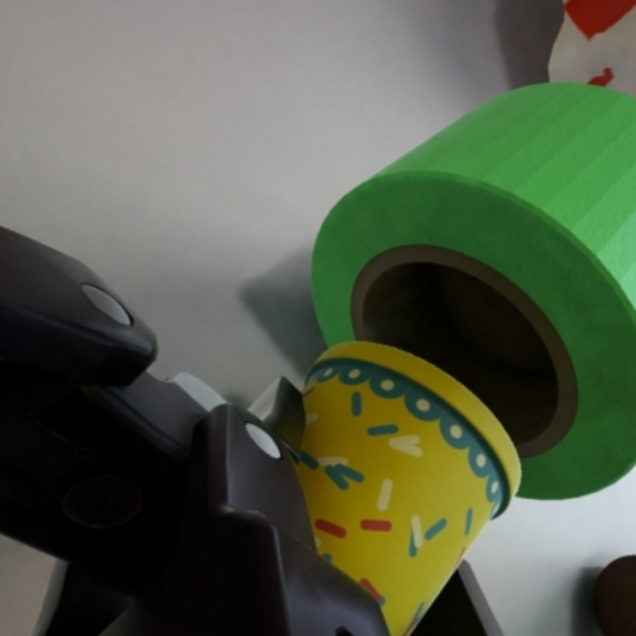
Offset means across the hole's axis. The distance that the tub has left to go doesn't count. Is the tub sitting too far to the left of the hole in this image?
No
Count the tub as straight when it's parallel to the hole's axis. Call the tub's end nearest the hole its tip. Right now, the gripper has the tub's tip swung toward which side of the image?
Left
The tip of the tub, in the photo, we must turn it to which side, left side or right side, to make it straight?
right
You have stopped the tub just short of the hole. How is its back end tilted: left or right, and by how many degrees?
Right, 6°
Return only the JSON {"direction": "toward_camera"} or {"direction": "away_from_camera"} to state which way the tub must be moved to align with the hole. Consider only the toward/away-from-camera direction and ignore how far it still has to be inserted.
{"direction": "toward_camera"}
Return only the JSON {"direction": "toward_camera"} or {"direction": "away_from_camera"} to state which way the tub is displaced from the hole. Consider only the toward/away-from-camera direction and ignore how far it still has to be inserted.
{"direction": "away_from_camera"}
